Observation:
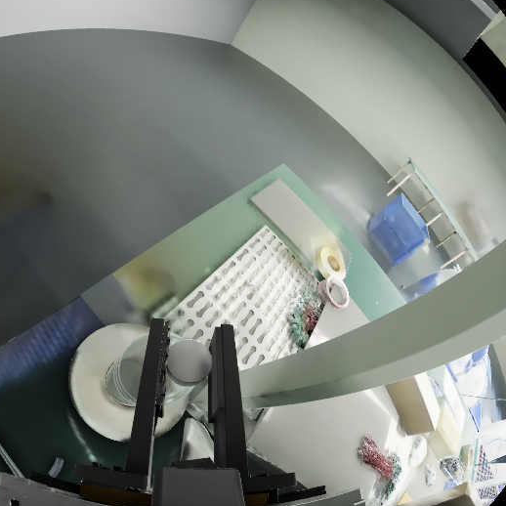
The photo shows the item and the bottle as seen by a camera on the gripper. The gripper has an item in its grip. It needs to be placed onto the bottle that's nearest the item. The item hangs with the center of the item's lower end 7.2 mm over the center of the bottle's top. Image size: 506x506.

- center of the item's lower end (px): (187, 366)
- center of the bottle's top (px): (188, 354)
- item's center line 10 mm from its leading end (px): (188, 362)
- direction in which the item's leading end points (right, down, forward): [-0.11, 0.60, 0.79]
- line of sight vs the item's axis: 14°
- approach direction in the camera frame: [-0.38, 0.52, 0.76]
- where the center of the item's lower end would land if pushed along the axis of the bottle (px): (182, 367)
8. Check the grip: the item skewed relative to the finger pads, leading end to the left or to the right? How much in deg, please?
left, 1°
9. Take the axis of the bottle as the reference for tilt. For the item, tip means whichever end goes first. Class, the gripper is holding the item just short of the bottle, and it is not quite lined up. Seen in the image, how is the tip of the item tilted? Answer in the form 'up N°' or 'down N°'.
down 10°
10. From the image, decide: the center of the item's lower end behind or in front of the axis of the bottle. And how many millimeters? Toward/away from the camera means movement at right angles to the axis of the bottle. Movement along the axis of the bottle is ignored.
in front, 7 mm
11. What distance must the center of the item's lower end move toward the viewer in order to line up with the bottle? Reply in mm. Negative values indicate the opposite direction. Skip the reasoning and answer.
-7
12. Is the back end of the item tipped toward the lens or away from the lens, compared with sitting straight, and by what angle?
Toward the lens, 13°
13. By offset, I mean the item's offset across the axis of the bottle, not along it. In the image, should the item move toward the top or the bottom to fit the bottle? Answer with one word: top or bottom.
top
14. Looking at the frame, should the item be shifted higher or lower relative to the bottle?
Higher
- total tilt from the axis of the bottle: 17°
